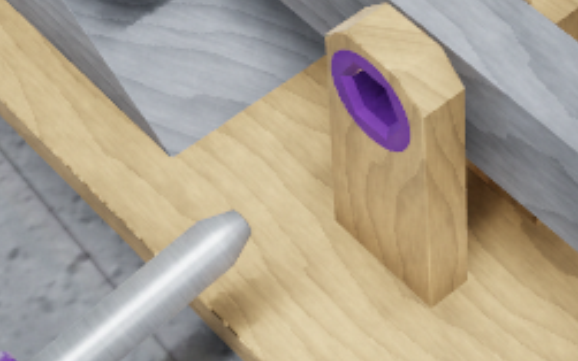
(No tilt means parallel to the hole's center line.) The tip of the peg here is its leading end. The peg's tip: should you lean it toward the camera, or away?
away
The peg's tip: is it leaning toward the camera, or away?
toward
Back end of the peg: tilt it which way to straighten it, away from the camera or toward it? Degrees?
Toward the camera, 9°
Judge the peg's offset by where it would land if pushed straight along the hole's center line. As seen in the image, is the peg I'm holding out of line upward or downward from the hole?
downward
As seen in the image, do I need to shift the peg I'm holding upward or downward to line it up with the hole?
upward
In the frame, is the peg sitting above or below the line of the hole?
Below
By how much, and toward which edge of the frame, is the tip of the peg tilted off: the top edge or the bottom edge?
5° toward the top edge
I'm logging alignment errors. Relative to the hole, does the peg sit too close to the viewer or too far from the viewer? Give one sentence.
It sits too far from the viewer.
